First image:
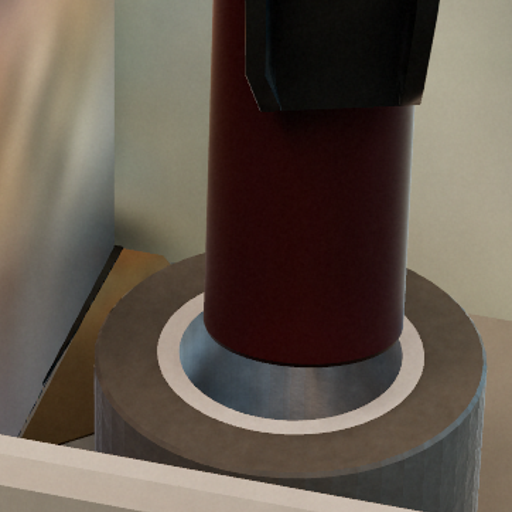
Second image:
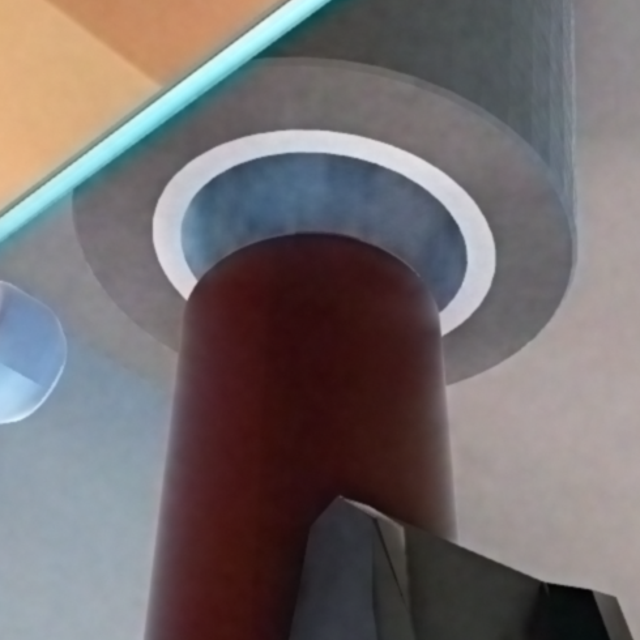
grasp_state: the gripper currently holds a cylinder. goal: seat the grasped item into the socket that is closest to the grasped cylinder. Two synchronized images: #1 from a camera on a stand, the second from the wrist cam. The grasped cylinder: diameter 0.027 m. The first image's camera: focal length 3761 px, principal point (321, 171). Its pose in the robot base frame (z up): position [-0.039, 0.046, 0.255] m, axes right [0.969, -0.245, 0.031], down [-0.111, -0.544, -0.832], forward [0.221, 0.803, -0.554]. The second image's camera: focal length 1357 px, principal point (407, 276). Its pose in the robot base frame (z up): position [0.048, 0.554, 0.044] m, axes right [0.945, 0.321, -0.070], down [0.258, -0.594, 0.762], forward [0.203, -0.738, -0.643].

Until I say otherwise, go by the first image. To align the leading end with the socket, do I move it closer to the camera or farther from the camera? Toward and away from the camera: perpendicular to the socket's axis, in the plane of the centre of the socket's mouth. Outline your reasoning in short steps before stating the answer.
The first image: leading end at (303, 326), socket at (290, 352)
The second image: leading end at (312, 327), socket at (323, 254)
Let g be the gap along the axis, d the offset away from the first image's camera, and s the offset to the right in the first image
s ≈ 1.5 mm
In the first image it looks 3.5 mm out along the axis: 0.8 g + 0.59 d = 3.5
In the second image it looks 7.8 mm out along the axis: 0.76 g - 0.59 d + 0.28 s = 7.8
Solving: g = 7.0 mm, d = -3.5 mm
Answer: Farther

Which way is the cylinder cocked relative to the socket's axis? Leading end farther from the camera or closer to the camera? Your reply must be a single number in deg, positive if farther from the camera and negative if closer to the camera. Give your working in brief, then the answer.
Leading end at (303, 326)
30 mm back along its center line: (311, 119)
If it were straight, that would be at (309, 140)
The difference has a component of 24.0 px farther from the camera
At about 4.17 px/mm, that's 24.0 / 4.17 = 5.8 mm
Its back end leans asin(5.8 / 30) = 11° that way, so its leading end points closer to the camera
Answer: -11

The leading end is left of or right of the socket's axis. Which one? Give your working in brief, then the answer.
Leading end at (303, 326), socket at (290, 352)
Gap along the axis ≈ 6.9 mm
Pushed straight in, it lands at (301, 368)
Its miss has a component of 11.3 px right
Scale that way ≈ 7.34 px/mm
Offset = 11.3 / 7.34 = 1.5 mm
Answer: Right
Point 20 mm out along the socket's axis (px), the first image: (294, 231)
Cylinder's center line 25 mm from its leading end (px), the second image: (309, 514)
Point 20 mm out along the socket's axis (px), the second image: (301, 410)
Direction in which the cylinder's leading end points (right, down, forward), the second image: [-0.04, -0.65, 0.76]
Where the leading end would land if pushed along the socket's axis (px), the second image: (319, 277)
